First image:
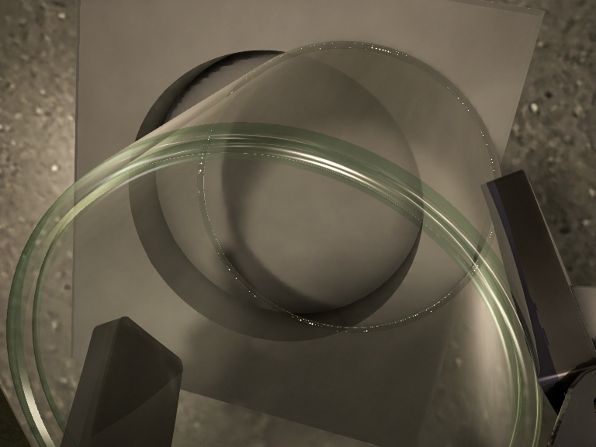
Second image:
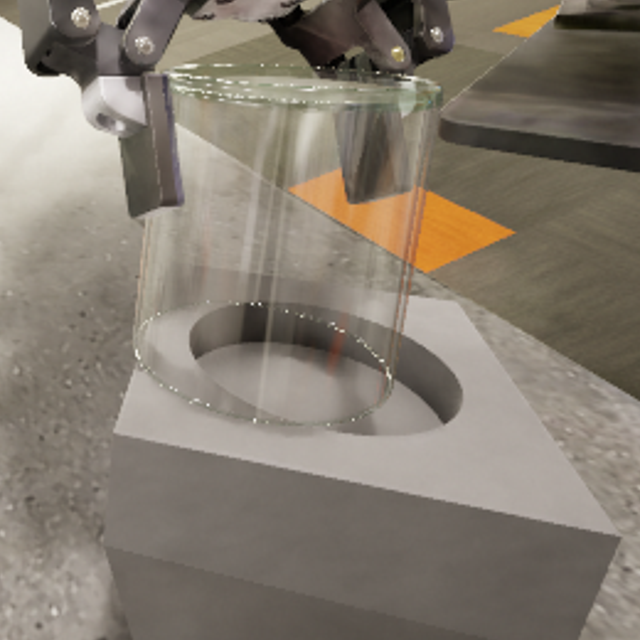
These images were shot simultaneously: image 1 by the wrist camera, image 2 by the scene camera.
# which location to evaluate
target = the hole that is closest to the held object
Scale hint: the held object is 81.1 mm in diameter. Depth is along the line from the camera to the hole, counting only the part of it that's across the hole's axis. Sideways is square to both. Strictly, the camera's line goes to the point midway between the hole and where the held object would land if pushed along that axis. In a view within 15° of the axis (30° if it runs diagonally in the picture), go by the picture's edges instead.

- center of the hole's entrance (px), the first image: (268, 207)
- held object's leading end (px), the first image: (343, 197)
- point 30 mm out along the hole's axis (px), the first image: (233, 247)
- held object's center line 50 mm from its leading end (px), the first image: (306, 277)
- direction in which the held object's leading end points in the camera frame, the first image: [0.21, -0.35, 0.91]
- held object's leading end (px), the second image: (256, 355)
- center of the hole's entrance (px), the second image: (318, 356)
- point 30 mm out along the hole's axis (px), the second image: (335, 273)
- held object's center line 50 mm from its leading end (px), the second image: (276, 209)
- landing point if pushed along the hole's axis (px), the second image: (255, 357)
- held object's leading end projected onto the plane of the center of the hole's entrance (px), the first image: (343, 196)
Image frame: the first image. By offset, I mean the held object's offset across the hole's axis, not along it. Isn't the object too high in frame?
Yes
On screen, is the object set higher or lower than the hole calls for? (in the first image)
higher
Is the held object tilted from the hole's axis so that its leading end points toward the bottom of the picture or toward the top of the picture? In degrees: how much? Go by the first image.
up, 1 degree
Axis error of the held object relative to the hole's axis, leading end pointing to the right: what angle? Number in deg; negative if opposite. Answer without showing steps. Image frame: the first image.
-1
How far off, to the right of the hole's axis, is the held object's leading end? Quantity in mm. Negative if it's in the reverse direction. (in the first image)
21
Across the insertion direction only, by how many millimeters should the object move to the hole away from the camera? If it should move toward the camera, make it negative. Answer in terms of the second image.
+11 mm
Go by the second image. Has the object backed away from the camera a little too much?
No
